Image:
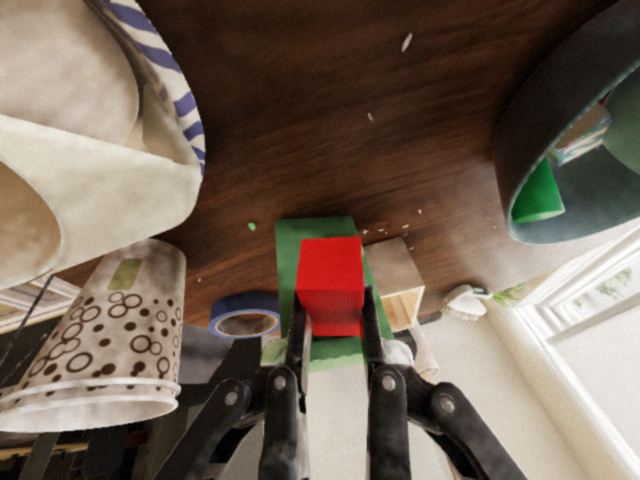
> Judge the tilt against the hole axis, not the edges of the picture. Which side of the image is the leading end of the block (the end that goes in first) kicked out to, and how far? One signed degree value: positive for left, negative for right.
-10°
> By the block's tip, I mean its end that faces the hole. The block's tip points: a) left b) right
b
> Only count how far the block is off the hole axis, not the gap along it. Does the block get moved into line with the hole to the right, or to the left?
left
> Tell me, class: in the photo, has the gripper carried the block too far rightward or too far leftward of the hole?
It has carried it too far rightward.
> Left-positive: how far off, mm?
-2.0 mm
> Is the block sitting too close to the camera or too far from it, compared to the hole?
Too close
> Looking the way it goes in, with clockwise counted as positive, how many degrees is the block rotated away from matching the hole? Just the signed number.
+12
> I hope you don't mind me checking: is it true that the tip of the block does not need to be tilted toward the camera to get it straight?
No
